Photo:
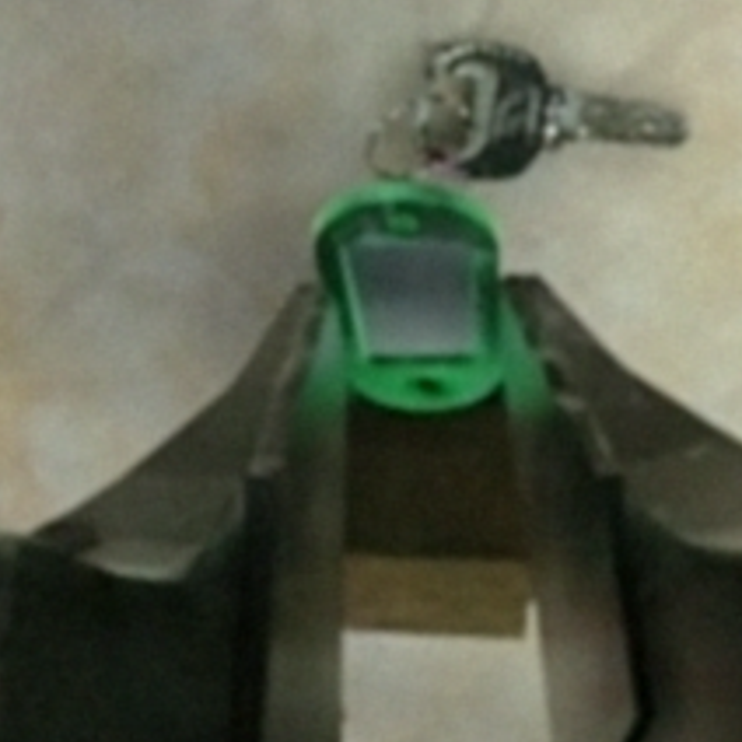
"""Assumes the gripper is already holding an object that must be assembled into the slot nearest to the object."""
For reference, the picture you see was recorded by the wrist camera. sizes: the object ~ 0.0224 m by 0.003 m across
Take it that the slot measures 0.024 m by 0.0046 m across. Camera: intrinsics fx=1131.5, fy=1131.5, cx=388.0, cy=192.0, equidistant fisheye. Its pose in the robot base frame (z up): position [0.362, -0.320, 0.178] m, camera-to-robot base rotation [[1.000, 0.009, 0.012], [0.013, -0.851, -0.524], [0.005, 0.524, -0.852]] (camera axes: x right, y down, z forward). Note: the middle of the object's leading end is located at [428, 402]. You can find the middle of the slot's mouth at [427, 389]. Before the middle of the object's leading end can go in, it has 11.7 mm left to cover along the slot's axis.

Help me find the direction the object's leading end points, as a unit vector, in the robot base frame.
[0.11, -0.94, -0.33]
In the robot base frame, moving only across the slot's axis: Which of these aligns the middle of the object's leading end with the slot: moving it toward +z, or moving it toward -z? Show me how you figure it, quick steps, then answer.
Move to the right ≈ -0.1 mm, along [1.00, 0.09, -0.02]
Move away from the viewer ≈ 8.7 mm, along [-0.05, 0.32, -0.95]
z: -0.1 × -0.02 + 8.7 × -0.95 = -8.3 mm
Answer: -z
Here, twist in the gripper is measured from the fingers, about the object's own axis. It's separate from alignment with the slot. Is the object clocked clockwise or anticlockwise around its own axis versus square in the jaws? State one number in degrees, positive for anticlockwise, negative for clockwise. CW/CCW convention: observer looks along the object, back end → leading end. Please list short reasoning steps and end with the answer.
Across its leading end, its midline runs from [392, 402] to [464, 401]
Square in the fingers, that would run from [392, 405] to [464, 399]
So it's rolled about 5° clockwise
Answer: -5
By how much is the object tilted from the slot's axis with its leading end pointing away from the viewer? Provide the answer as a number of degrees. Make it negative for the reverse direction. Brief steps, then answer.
Leading end at [428, 402]
30 mm back along its center line: [412, 287]
If it were straight, that would be at [419, 284]
The difference has a component of 1.9 px toward the viewer
At about 6.66 px/mm, that's 1.9 / 6.66 = 0.3 mm
Its back end leans asin(0.3 / 30) = 1° that way, so its leading end points away from the viewer
Answer: 1
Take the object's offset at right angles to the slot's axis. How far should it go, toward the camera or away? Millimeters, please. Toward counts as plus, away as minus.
-8.7 mm
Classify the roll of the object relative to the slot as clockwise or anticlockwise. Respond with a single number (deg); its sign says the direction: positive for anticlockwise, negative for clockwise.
2
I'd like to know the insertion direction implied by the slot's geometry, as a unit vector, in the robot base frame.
[0.08, -0.94, -0.32]
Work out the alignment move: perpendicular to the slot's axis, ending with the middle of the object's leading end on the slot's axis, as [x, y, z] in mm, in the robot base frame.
[-0.5, 2.8, -8.2]
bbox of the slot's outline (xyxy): [350, 375, 503, 404]
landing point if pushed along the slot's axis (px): [431, 438]
